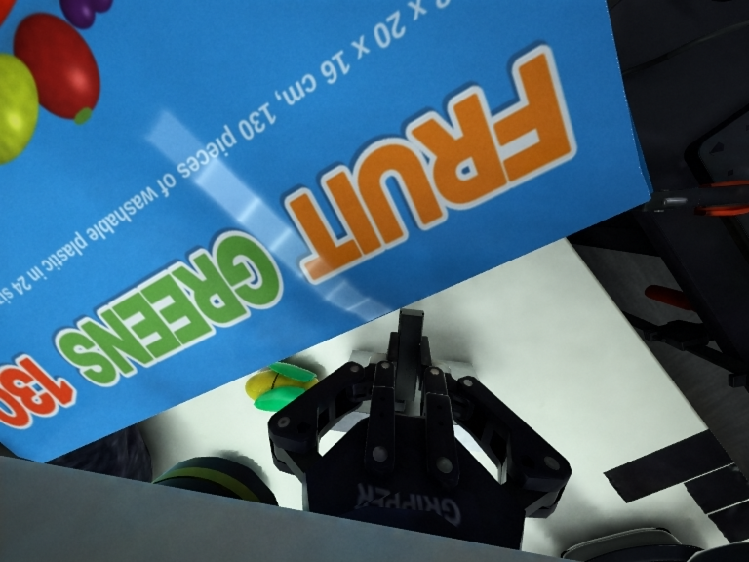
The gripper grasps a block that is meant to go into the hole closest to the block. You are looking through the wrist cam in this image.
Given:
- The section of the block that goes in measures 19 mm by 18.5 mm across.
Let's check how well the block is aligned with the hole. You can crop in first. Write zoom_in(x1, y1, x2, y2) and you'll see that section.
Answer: zoom_in(360, 300, 490, 430)
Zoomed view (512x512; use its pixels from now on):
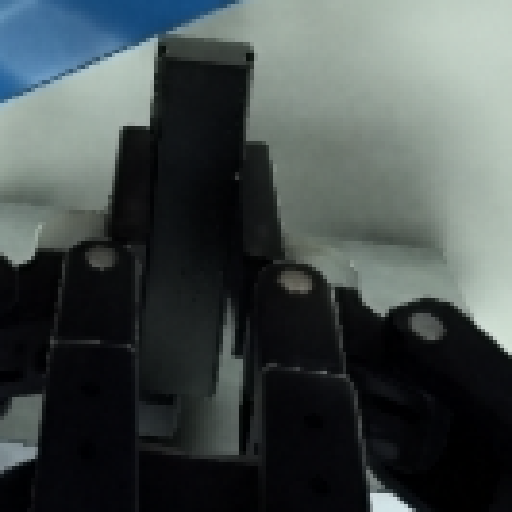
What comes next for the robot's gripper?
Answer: Tilt the block's rear end 3.4 deg closer to the camera, pivoting on its leading end. Shift the block 8 mm left and 2 mm closer to the camera. Then slide it straight in.
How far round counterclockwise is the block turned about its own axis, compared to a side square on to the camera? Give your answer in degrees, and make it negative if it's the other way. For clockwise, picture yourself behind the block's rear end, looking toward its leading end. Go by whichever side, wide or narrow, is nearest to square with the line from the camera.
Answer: 2.0
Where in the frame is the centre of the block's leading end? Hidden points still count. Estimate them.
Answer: (171, 368)
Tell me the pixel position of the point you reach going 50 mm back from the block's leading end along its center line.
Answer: (195, 138)
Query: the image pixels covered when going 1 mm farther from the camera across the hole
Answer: 3.4
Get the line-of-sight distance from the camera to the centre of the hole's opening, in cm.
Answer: 22.1 cm
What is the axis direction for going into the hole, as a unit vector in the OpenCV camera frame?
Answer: [-0.06, 0.97, 0.25]
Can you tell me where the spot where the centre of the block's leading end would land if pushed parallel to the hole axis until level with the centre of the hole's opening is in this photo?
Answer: (169, 392)
